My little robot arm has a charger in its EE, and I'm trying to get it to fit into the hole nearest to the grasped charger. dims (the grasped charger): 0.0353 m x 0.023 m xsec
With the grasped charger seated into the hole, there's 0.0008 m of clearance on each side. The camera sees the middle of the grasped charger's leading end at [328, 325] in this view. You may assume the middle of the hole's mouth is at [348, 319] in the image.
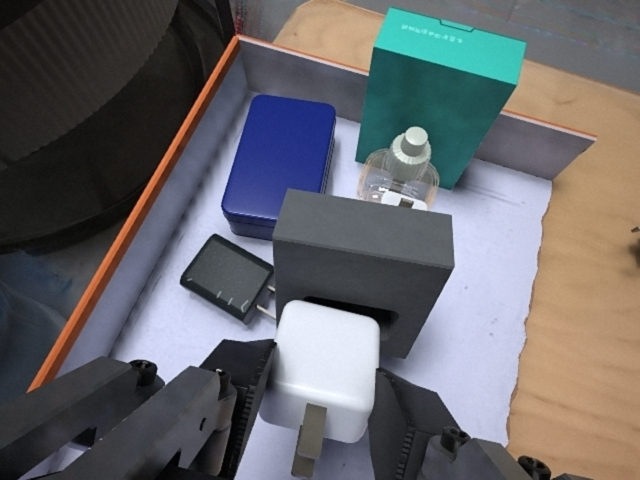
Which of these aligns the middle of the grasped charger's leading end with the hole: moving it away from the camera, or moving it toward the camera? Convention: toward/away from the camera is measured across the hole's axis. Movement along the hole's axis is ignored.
away

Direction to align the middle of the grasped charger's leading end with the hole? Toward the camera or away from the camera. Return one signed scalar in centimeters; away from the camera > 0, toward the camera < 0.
+0.5

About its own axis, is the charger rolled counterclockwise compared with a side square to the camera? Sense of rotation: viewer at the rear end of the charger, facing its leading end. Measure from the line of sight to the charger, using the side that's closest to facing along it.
no

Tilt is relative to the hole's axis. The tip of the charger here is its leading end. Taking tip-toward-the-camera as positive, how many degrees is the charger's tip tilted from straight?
-15 degrees

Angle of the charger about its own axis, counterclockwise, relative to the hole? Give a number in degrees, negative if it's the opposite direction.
-5

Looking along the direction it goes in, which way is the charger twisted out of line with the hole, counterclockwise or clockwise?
It's twisted 5° clockwise out of line.

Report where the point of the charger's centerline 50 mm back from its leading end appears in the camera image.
[306, 458]

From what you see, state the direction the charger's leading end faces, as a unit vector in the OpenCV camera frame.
[0.14, -0.56, 0.81]

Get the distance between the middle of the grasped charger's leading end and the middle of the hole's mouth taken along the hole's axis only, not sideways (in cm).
0.7 cm

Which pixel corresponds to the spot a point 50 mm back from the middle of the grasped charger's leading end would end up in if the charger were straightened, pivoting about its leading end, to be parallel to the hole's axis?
[302, 473]

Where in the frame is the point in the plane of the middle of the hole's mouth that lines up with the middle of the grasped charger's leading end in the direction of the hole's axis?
[331, 309]

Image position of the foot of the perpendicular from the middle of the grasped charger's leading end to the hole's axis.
[345, 335]
